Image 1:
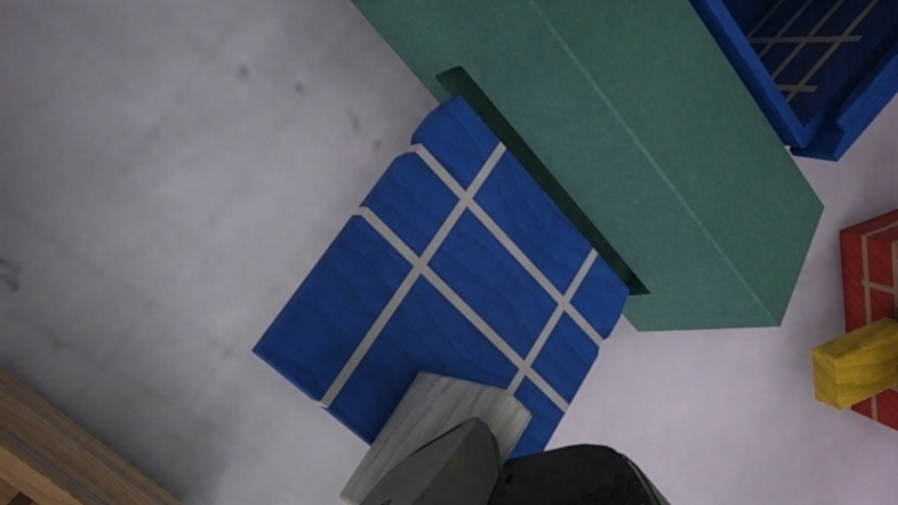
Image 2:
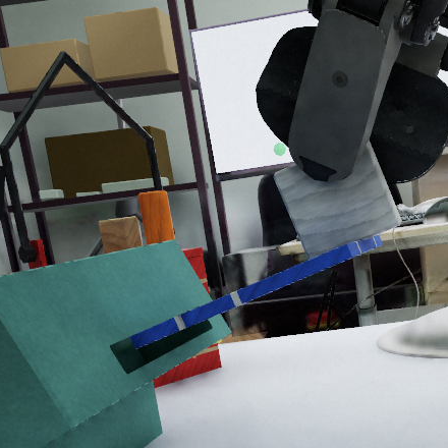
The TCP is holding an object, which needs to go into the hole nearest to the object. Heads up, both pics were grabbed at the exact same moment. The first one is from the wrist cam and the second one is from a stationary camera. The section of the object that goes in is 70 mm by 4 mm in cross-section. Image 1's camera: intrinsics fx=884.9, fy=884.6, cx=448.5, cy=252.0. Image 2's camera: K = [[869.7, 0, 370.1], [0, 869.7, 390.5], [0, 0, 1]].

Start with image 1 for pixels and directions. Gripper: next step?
Swing the object's tail end 3 degrees to the right and 7 degrees nearer to the camera, pivoting on its leading end. Then slide it straight in.
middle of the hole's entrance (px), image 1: (549, 191)
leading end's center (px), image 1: (546, 199)
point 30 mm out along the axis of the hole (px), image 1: (491, 291)
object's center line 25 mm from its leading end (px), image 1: (490, 285)
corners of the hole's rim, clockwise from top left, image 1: (433, 75), (460, 64), (651, 294), (622, 296)
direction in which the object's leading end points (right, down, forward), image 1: [0.53, -0.77, 0.36]
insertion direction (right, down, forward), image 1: [0.47, -0.75, 0.47]
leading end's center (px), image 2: (173, 326)
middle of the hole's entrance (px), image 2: (167, 335)
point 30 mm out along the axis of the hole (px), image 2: (244, 290)
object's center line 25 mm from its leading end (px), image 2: (242, 297)
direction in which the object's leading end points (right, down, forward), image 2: [-0.91, 0.35, 0.20]
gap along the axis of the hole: 3 mm
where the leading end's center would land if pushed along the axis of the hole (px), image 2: (164, 331)
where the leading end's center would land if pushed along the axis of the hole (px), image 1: (552, 188)
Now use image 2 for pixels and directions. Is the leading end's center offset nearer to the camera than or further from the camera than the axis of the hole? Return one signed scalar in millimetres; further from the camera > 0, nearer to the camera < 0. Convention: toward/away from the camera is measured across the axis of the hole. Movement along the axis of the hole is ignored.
-1
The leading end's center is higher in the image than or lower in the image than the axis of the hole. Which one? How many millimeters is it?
2 mm higher
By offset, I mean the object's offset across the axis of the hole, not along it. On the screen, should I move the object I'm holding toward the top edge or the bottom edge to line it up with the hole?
bottom
